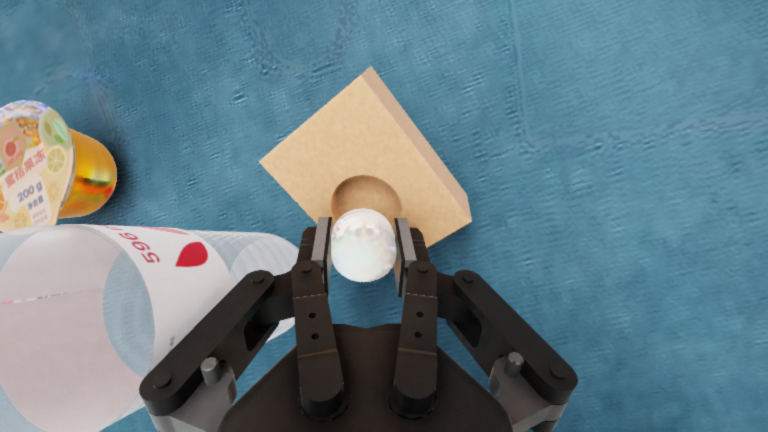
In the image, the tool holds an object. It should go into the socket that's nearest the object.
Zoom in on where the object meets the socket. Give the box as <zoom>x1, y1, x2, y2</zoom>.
<zoom>260, 150, 430, 320</zoom>
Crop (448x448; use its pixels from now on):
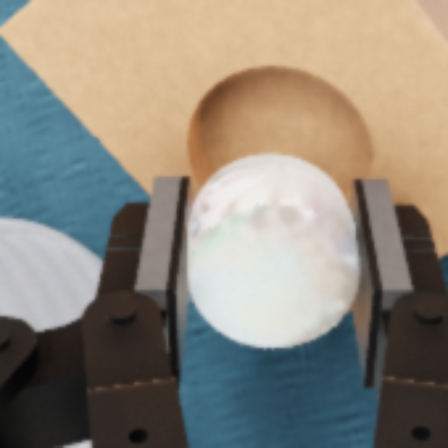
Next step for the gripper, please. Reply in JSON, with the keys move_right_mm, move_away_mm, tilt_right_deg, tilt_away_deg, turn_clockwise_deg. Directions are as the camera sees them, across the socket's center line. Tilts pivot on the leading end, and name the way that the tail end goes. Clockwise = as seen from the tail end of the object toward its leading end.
{"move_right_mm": -2.7, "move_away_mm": -8.5, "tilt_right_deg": -10, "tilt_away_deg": 5, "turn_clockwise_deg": 0}
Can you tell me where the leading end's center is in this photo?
(270, 226)
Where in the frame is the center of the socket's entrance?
(279, 154)
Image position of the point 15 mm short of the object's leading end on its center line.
(273, 266)
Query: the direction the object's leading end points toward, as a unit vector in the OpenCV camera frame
[-0.08, -0.43, 0.90]
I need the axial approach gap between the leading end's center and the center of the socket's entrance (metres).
0.014 m
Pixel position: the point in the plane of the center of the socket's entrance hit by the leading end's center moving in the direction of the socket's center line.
(281, 192)
